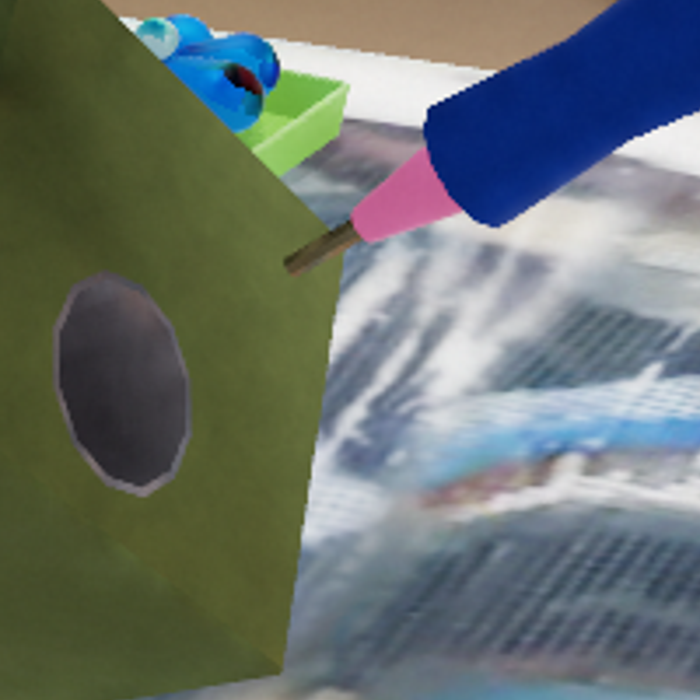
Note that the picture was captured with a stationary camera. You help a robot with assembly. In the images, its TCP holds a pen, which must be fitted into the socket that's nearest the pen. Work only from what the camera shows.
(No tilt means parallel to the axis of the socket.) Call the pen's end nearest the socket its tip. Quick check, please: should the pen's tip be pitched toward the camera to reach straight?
Yes
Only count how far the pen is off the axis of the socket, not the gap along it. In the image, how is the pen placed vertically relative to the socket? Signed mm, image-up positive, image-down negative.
+5.9 mm
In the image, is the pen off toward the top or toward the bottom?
Top
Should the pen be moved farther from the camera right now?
No
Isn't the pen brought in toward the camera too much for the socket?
No
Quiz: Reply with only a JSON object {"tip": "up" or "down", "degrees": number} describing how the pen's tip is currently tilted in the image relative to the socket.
{"tip": "down", "degrees": 12.9}
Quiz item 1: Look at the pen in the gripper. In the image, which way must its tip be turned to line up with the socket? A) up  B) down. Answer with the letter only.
A
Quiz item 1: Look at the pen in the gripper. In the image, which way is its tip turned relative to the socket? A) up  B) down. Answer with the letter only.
B
